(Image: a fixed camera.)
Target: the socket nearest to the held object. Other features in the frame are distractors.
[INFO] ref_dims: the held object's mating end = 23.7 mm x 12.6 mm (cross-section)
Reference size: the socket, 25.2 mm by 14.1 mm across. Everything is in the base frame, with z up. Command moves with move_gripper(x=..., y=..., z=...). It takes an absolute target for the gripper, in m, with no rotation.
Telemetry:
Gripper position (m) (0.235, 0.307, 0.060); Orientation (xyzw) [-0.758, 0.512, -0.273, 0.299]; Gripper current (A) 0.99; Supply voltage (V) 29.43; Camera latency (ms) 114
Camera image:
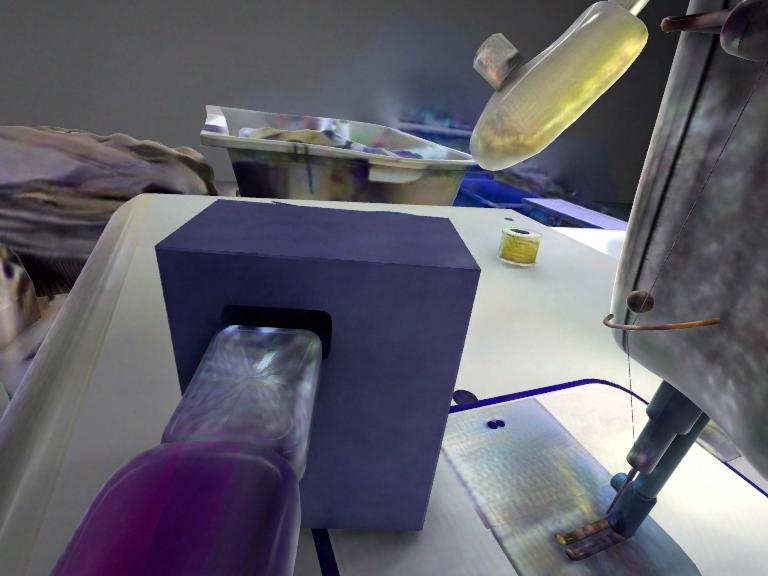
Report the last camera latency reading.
114 ms
